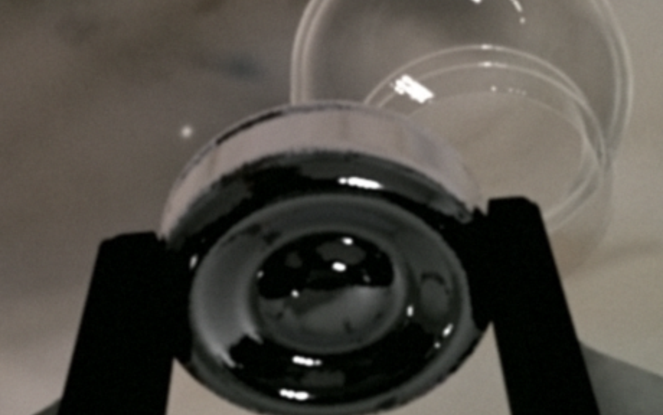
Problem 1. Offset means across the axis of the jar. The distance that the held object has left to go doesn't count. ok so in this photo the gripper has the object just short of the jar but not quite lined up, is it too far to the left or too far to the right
too far to the left
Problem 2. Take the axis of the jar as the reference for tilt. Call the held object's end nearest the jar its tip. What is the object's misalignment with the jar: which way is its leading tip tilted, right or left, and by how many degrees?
Left, 4 degrees
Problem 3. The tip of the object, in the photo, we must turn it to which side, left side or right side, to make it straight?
right
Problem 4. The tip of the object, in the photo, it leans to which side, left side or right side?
left
